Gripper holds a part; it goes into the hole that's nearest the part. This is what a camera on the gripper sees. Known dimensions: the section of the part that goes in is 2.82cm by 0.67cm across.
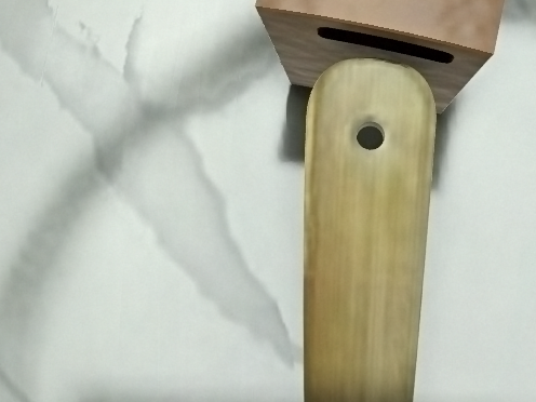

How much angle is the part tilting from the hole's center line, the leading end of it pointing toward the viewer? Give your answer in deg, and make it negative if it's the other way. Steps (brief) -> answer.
If it were straight, the part would be seen about 73° from end-on
It's seen about 75° from end-on
Its tail end leans 75 - 73 = 2° away from the viewer, so its leading end points toward the viewer
Answer: 2
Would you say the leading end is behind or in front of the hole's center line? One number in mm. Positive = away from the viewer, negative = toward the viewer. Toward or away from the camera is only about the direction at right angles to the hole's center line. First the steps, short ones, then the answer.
Leading end at (375, 59), hole at (385, 44)
Gap along the axis ≈ 2.9 mm
Pushed straight in, it lands at (377, 47)
Its miss has a component of 5.2 px away from the viewer
Scale that way ≈ 1.37 px/mm
Offset = 5.2 / 1.37 = 3.8 mm
Answer: 3.8
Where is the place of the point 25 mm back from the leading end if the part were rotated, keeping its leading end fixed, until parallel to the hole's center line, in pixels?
(350, 166)
